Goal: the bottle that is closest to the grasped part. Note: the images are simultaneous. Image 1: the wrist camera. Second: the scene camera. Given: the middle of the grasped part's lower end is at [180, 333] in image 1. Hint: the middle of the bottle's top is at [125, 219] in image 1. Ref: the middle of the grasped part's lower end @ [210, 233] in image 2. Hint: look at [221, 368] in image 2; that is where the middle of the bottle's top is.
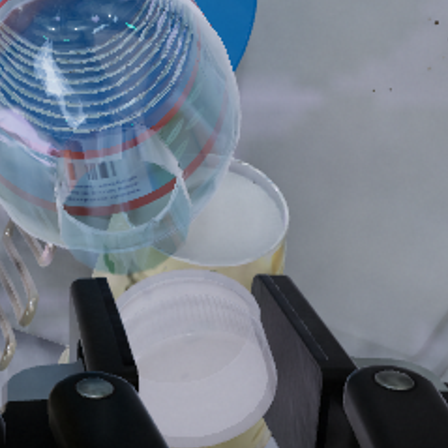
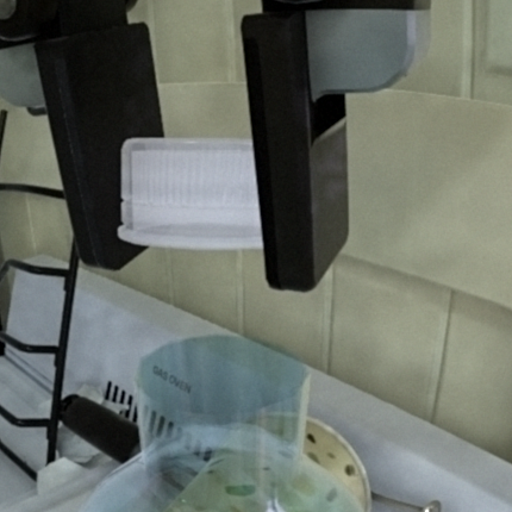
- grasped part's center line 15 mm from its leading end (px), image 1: [196, 395]
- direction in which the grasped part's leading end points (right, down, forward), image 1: [-0.03, -0.53, 0.85]
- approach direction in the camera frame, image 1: [-0.03, -0.44, 0.90]
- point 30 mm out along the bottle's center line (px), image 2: [216, 151]
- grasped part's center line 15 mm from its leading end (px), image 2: [211, 138]
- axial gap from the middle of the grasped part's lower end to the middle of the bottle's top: 15 mm
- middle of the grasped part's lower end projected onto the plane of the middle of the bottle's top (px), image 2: [212, 322]
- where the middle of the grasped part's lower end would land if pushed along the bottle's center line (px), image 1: [166, 286]
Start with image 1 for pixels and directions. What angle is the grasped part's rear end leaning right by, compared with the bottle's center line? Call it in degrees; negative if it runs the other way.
-1
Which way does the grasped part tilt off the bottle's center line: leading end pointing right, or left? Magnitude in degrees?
right, 1°
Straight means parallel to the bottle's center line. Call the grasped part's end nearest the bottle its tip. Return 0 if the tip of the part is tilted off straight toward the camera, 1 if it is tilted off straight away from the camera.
0
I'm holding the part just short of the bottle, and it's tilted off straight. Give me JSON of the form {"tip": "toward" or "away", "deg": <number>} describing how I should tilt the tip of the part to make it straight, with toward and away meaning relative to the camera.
{"tip": "away", "deg": 5}
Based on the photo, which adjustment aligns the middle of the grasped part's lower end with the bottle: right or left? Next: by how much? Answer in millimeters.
left, 4 mm
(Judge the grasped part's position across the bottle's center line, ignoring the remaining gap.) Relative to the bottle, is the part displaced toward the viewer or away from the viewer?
Away from the viewer
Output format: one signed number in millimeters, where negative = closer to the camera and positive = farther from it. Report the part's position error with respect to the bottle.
16
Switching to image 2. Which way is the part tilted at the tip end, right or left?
Left
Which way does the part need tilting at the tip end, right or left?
Right
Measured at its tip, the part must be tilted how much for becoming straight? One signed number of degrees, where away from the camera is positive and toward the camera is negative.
+5°
